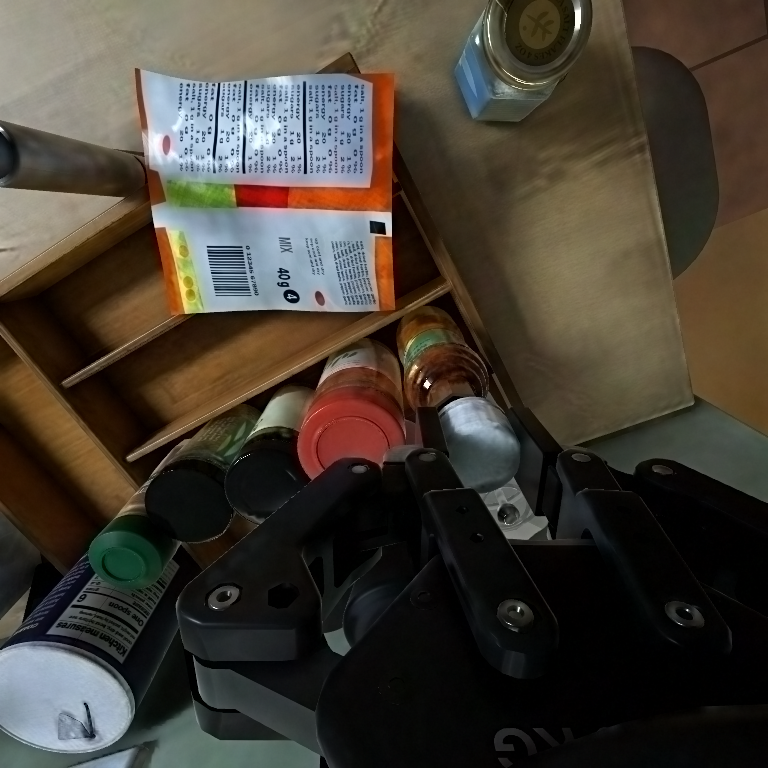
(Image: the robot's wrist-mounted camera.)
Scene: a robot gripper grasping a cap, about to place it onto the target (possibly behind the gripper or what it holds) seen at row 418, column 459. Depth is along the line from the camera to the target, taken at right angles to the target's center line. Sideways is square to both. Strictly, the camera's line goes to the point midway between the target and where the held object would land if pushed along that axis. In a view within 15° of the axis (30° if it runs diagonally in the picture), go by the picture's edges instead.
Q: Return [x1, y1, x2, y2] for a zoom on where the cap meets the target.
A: [380, 340, 540, 500]
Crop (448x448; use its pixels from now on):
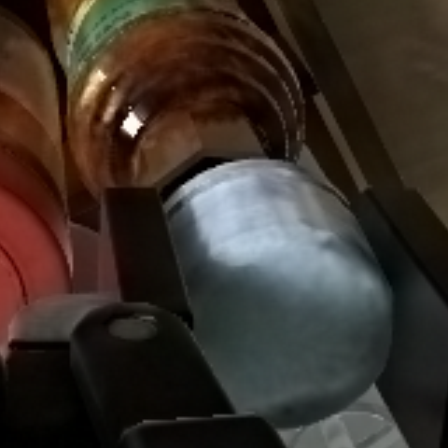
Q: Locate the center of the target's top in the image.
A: [221, 219]
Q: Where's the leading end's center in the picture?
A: [252, 261]
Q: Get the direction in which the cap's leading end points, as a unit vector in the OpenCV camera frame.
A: [0.00, -0.33, 0.95]
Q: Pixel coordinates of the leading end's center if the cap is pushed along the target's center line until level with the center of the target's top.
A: [222, 189]
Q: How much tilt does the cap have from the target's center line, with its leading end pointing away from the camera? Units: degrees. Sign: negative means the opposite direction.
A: 0.7
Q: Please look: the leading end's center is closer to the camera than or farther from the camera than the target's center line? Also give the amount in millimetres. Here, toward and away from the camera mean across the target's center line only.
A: closer, 4.6 mm
